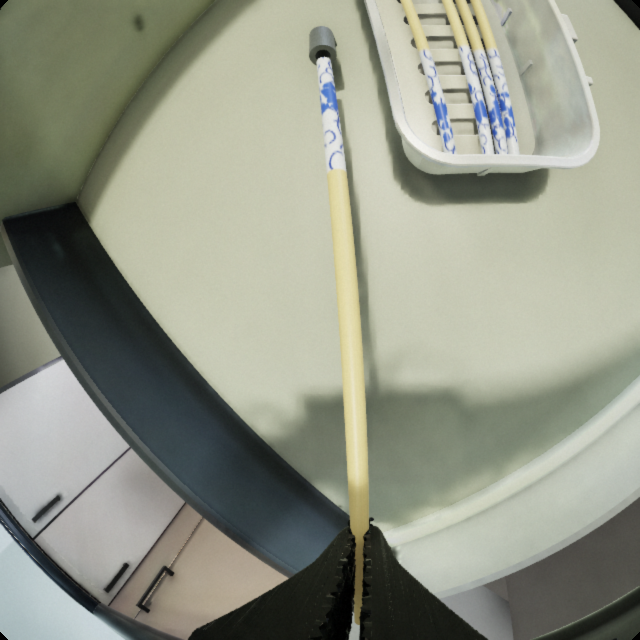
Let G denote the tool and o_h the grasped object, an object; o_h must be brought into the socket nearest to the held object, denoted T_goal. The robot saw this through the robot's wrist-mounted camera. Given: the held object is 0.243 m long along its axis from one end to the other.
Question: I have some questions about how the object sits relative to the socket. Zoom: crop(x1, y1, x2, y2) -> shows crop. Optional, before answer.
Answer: crop(280, 20, 380, 120)
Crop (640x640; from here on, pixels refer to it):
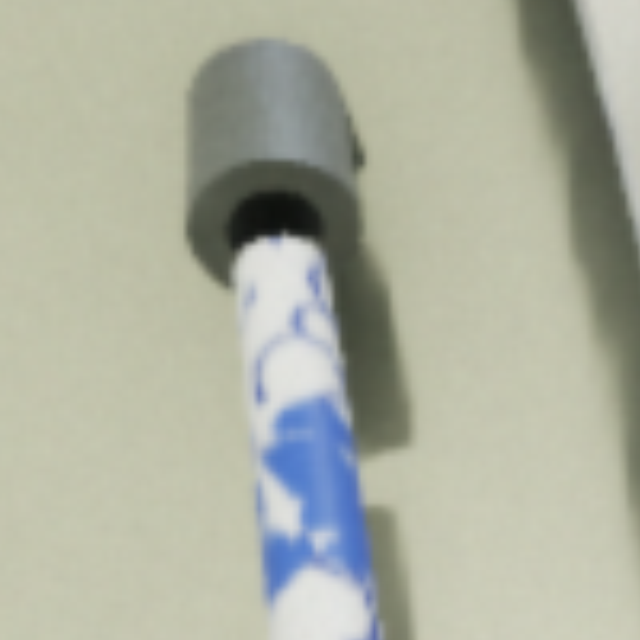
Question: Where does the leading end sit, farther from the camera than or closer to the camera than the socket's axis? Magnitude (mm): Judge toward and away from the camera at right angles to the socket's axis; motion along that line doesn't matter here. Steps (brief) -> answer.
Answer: Leading end at (279, 265), socket at (275, 230)
Gap along the axis ≈ 8.6 mm
Pushed straight in, it lands at (276, 226)
Its miss has a component of 3.8 px closer to the camera
Scale that way ≈ 10.24 px/mm
Offset = 3.8 / 10.24 = 0.4 mm
So: Closer, 0.4 mm
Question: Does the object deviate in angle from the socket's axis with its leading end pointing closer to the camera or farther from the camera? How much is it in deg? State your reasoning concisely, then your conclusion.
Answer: Leading end at (279, 265)
30 mm back along its center line: (307, 488)
If it were straight, that would be at (293, 437)
The difference has a component of 54.4 px farther from the camera
At about 11.88 px/mm, that's 54.4 / 11.88 = 4.6 mm
Its rear end leans asin(4.6 / 30) = 9° that way, so its leading end points closer to the camera
So: Closer, 9°
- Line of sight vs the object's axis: 33°
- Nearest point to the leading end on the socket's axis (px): (278, 269)
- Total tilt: 9°
